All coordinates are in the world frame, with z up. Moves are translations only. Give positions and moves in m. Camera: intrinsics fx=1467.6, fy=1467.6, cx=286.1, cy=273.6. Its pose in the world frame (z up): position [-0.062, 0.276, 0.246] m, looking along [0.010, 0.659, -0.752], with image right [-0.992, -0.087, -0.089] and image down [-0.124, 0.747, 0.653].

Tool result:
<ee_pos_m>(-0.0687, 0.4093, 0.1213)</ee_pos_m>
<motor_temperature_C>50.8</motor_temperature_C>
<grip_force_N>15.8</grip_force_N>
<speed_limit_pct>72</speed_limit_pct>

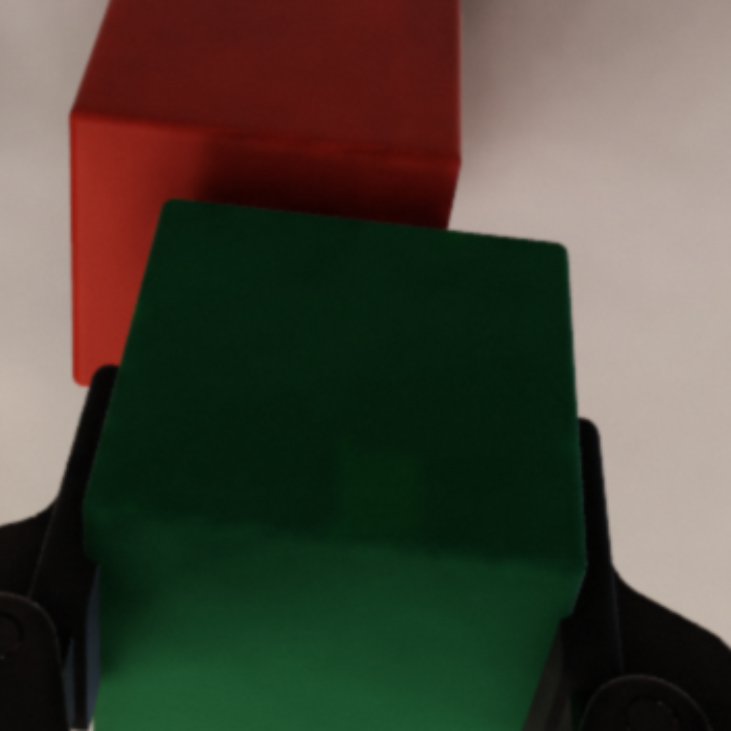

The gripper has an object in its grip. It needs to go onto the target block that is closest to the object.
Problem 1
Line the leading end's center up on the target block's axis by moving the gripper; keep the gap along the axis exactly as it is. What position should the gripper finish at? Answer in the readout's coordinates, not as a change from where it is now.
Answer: (-0.0546, 0.4047, 0.1213)
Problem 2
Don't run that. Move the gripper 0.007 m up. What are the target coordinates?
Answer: (-0.0687, 0.4093, 0.1283)
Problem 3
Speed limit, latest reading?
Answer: 72%
